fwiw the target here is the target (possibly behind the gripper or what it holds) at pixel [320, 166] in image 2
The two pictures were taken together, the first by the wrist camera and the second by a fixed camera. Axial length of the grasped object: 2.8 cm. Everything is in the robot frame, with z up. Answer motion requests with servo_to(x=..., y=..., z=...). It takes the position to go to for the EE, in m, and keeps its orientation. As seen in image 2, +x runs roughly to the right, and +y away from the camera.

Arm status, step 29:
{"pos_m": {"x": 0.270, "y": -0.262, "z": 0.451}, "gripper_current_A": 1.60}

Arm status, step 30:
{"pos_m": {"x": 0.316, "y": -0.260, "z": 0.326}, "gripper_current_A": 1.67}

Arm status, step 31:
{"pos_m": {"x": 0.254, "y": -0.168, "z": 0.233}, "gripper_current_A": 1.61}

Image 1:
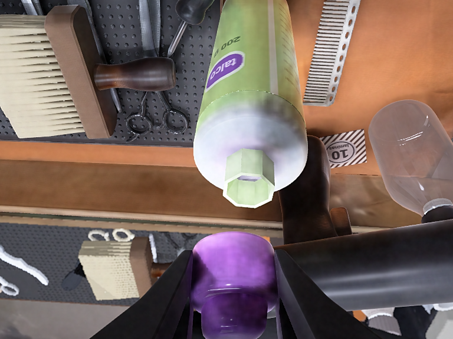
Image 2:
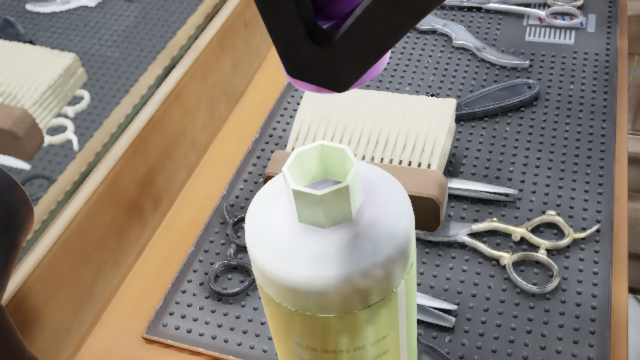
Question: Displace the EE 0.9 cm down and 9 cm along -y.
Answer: servo_to(x=0.254, y=-0.258, z=0.224)
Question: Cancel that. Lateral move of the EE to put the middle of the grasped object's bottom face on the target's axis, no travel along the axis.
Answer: servo_to(x=0.246, y=-0.170, z=0.233)
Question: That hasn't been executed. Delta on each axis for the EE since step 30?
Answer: {"x": -0.062, "y": 0.092, "z": -0.093}
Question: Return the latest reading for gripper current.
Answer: 1.61 A
